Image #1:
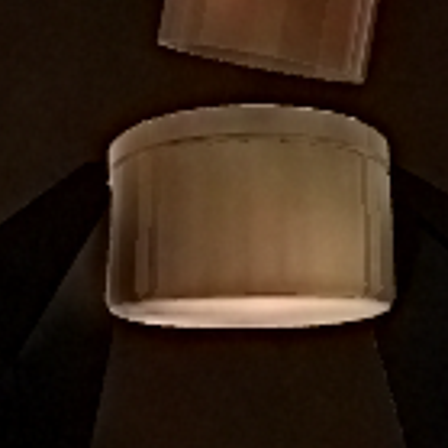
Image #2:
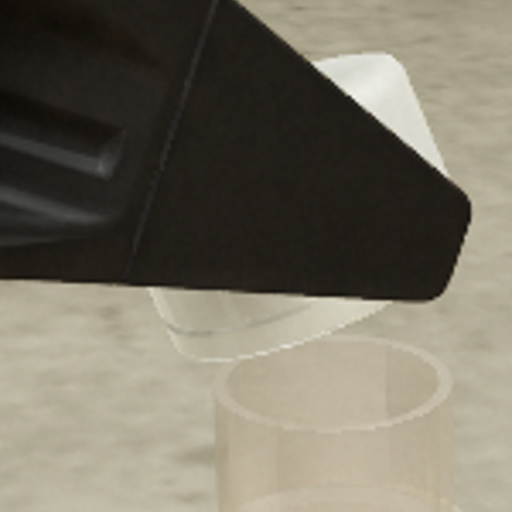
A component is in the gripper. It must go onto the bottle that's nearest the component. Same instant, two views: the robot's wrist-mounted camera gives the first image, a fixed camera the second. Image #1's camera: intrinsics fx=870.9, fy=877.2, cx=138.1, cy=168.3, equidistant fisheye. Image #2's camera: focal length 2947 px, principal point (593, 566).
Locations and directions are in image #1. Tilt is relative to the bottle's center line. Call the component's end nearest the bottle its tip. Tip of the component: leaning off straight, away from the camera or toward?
Away
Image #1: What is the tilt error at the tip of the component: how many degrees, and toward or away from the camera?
19° away from the camera
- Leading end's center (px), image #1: (248, 151)
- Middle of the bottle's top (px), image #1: (261, 62)
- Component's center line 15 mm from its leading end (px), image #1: (250, 280)
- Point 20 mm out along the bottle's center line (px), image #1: (228, 230)
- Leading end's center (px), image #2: (323, 286)
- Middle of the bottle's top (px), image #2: (333, 380)
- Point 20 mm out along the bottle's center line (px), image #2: (328, 199)
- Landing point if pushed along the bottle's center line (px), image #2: (325, 380)
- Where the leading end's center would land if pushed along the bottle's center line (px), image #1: (265, 62)
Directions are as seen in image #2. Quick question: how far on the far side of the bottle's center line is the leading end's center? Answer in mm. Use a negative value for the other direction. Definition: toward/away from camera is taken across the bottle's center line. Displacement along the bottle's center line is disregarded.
0
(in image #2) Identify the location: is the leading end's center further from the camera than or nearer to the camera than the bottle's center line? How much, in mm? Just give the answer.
0 mm
